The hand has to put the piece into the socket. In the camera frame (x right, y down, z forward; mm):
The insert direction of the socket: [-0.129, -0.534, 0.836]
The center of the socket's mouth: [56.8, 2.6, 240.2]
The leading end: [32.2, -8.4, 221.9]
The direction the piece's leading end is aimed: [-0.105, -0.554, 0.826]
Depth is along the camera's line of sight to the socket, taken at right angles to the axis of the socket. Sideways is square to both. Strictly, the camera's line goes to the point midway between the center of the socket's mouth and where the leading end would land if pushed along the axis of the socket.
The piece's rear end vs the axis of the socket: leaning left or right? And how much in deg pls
left, 2°
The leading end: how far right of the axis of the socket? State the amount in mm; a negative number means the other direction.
-12.8
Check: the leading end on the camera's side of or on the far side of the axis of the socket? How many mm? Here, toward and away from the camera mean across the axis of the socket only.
camera's side, 29.4 mm
